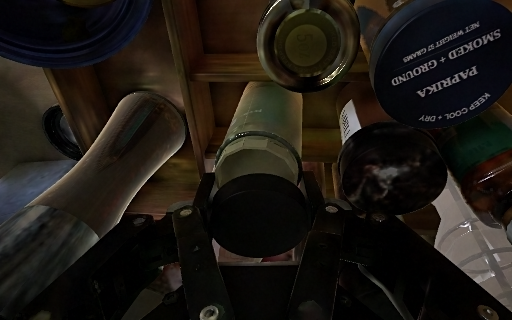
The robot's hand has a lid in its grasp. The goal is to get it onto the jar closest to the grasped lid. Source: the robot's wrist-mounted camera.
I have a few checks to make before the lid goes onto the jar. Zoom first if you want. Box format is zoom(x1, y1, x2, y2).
zoom(170, 120, 340, 290)
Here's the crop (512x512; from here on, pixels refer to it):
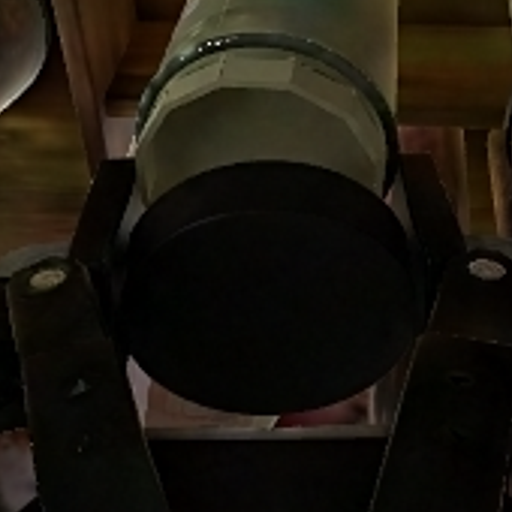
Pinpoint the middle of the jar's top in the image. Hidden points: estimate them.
(258, 184)
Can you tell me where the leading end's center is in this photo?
(267, 271)
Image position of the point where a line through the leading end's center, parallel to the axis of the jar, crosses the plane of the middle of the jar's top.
(272, 241)
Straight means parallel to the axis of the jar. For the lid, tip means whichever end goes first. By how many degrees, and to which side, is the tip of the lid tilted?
8° to the left
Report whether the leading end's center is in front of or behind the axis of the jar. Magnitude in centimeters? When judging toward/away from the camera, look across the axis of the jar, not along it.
1.25 cm behind
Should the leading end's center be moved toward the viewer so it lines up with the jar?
yes
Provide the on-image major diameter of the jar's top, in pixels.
249
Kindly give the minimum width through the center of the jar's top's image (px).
191
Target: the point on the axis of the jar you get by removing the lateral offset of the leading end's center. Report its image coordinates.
(251, 213)
